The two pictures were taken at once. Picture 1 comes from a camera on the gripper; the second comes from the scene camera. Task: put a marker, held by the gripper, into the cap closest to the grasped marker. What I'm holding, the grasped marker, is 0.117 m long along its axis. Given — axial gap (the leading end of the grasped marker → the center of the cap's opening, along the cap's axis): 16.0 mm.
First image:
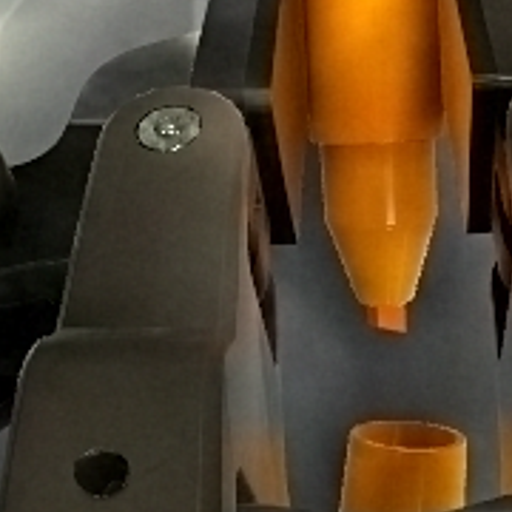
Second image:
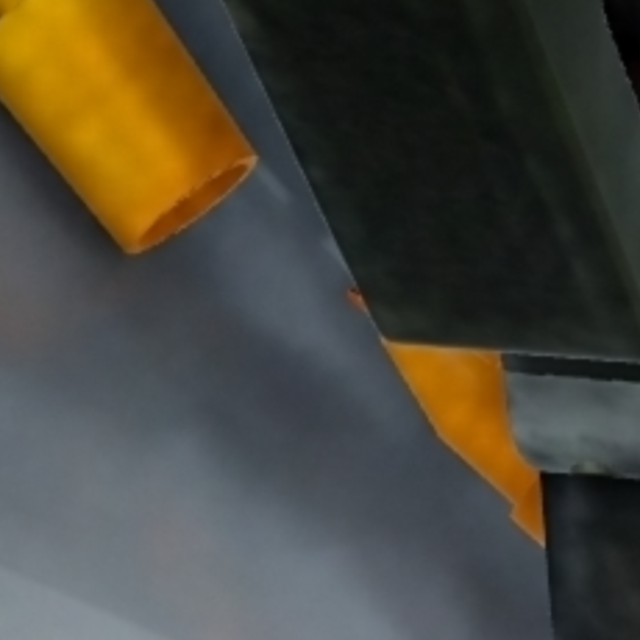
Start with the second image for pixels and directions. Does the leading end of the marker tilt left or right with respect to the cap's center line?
left

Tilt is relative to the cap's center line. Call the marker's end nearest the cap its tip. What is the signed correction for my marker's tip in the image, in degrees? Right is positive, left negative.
12°

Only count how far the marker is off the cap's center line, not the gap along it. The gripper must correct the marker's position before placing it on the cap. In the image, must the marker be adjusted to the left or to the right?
To the left

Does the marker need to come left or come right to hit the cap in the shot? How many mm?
Left, 8.7 mm

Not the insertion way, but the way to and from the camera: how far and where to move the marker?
1.5 mm farther from the camera

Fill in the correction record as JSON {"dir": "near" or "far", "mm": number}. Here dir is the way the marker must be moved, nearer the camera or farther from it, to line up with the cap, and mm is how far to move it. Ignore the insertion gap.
{"dir": "far", "mm": 1.5}

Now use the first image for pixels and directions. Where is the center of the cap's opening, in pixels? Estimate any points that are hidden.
(408, 434)

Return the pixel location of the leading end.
(391, 334)

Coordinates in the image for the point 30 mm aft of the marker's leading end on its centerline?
(379, 106)

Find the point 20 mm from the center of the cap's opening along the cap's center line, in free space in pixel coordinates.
(419, 299)

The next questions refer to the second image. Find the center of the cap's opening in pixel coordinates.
(192, 205)

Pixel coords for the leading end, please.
(359, 280)

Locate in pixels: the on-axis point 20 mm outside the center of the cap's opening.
(313, 368)

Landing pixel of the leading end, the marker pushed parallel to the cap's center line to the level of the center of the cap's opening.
(262, 150)

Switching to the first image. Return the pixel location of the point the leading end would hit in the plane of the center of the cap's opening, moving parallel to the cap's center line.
(381, 449)

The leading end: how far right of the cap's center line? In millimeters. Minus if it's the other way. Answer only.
-3.3

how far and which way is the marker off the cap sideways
3.3 mm left
